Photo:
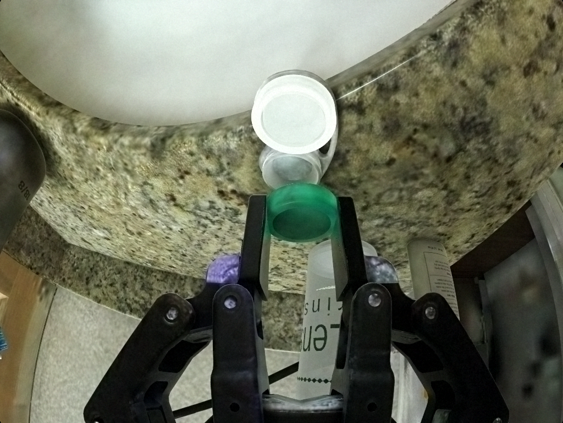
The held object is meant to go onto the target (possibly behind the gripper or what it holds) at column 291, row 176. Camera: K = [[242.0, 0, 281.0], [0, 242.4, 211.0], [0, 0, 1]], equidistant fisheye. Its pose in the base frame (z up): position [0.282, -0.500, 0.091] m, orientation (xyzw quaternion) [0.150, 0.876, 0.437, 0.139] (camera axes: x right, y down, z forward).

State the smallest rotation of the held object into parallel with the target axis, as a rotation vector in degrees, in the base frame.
[1, 5, 0]
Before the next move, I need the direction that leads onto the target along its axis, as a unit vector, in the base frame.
[0.00, 0.00, -1.00]
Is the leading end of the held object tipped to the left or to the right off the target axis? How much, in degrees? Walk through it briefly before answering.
Leading end at (301, 207)
10 mm back along its center line: (301, 227)
If it were straight, that would be at (299, 227)
The difference has a component of 2.0 px to the right
At about 2.5 px/mm, that's 2.0 / 2.5 = 0.8 mm
Its tail end leans asin(0.8 / 10) = 5° that way, so its leading end points to the left
Final answer: left, 5°
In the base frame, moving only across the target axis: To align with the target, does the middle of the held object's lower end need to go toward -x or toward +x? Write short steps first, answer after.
Move to the right ≈ -5.7 mm, along [-0.92, 0.40, 0.00]
Move away from the viewer ≈ -2.8 mm, along [0.40, 0.92, 0.00]
x: -5.7 × -0.92 + -2.8 × 0.4 = 4.1 mm
Final answer: +x
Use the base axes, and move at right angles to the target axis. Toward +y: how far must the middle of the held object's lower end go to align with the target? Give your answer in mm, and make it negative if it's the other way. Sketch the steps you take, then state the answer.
Move to the right ≈ -5.7 mm, along [-0.92, 0.40, 0.00]
Move away from the viewer ≈ -2.8 mm, along [0.40, 0.92, 0.00]
y: -5.7 × 0.4 + -2.8 × 0.92 = -4.9 mm
Final answer: -4.9
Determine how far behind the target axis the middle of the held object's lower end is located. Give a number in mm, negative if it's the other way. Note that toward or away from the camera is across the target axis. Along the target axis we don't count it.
2.8
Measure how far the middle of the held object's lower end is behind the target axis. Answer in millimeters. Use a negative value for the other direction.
2.8
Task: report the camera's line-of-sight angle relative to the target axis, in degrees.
46°
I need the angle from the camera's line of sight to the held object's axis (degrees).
53°
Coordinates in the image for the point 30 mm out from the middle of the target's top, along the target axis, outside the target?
(284, 234)
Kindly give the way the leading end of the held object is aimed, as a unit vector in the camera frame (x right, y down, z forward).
[0.03, -0.80, 0.59]
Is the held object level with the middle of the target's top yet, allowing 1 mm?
no
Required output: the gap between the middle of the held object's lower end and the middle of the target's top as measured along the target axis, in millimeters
14.4 mm
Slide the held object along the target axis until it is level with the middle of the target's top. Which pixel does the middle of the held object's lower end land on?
(303, 182)
